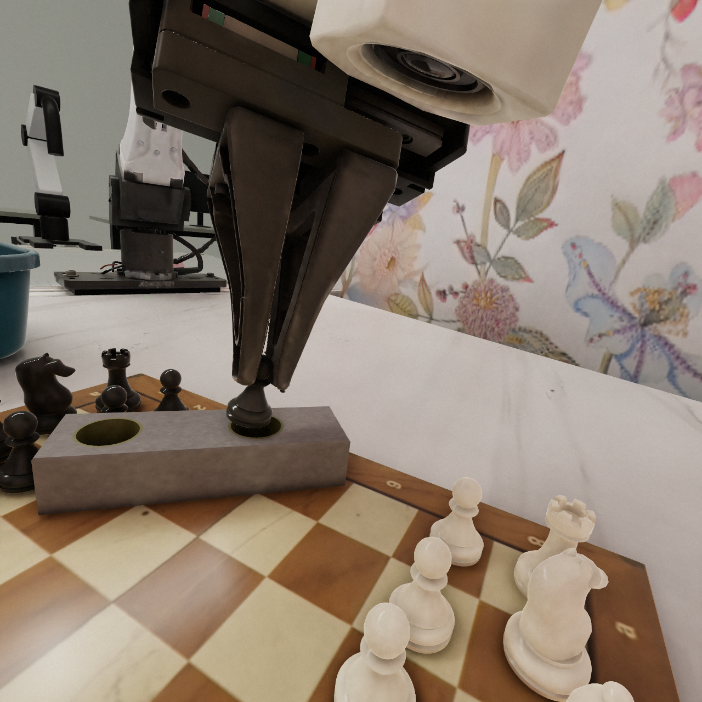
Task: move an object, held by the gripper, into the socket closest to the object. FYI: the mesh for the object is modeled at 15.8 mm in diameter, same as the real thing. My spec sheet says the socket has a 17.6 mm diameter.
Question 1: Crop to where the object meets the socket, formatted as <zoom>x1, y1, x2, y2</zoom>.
<zoom>200, 320, 350, 470</zoom>
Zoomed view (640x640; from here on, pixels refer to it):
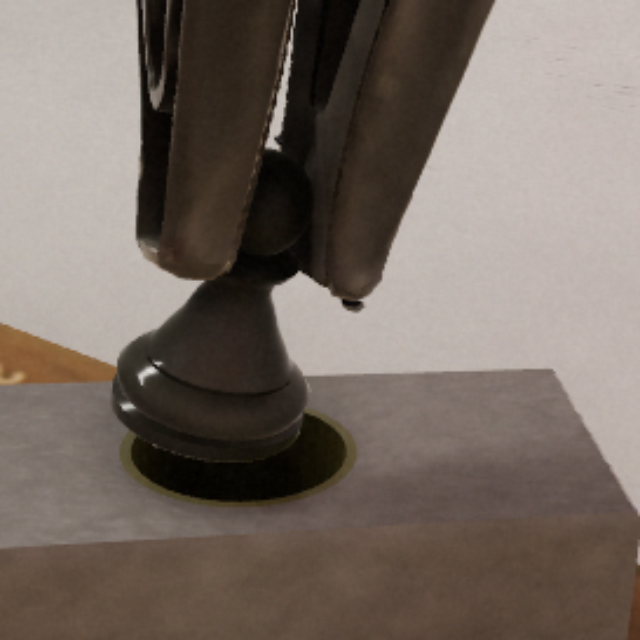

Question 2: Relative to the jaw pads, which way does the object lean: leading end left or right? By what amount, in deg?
1° left

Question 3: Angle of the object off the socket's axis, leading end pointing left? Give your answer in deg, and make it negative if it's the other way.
10

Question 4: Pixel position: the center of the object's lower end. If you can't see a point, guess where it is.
[205, 414]

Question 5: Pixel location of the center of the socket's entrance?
[240, 449]

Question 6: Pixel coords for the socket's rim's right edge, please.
[346, 449]

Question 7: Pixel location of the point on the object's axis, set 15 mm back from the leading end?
[247, 253]

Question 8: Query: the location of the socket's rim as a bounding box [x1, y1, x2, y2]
[131, 402, 346, 501]

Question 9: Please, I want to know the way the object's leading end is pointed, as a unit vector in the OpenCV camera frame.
[-0.29, 0.92, 0.27]

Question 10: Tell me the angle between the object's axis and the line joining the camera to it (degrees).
62

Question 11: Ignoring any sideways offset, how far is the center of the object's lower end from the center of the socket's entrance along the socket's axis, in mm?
3.0 mm

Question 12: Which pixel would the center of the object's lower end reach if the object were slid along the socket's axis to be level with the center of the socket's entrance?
[204, 446]
